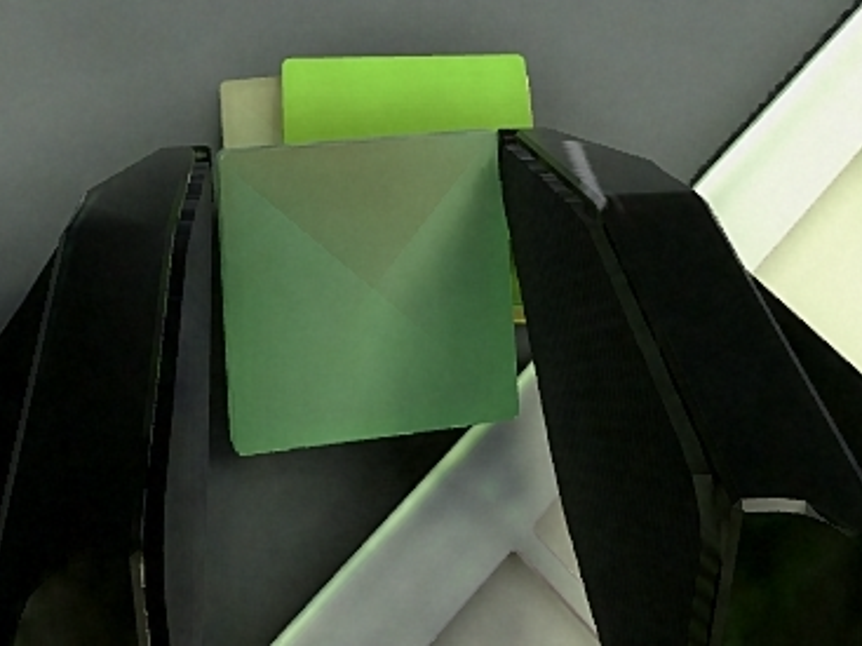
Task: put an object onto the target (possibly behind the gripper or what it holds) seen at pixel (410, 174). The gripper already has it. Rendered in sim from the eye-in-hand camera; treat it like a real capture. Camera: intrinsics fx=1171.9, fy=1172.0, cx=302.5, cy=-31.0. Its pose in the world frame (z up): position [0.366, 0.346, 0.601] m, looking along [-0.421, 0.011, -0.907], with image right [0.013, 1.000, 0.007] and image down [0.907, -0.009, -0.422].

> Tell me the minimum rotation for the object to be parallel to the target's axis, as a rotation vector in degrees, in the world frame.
[11, -22, 0]
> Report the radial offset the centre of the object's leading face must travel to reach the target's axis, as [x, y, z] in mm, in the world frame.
[-12.4, 5.8, 0.0]
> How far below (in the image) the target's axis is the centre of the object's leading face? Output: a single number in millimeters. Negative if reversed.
12
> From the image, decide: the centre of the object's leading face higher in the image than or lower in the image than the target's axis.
Lower
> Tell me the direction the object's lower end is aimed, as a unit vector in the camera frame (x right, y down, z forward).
[-0.20, 0.05, 0.98]
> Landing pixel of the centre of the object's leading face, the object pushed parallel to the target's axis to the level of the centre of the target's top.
[359, 297]
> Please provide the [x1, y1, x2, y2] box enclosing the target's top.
[280, 52, 553, 310]
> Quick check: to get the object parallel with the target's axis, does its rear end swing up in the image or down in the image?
Up
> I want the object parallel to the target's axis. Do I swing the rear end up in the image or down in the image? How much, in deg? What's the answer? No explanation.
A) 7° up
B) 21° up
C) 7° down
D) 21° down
B
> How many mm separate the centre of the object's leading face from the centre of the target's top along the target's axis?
9 mm
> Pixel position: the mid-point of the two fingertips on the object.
[360, 168]
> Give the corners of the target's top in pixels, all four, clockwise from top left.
[280, 56], [526, 52], [553, 304], [283, 310]
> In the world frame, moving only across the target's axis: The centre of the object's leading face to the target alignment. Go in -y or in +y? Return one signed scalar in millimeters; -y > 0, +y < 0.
-6
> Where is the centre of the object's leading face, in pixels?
[363, 281]
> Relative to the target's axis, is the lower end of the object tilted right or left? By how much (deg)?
Left, 11°
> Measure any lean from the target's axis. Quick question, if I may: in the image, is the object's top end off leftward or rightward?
It is off 11° rightward.
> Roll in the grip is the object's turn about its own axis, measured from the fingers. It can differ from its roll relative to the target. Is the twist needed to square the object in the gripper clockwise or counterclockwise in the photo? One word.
clockwise
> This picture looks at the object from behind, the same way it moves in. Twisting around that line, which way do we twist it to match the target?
Clockwise.
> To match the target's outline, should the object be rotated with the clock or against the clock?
with
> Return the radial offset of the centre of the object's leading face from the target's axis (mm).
14 mm
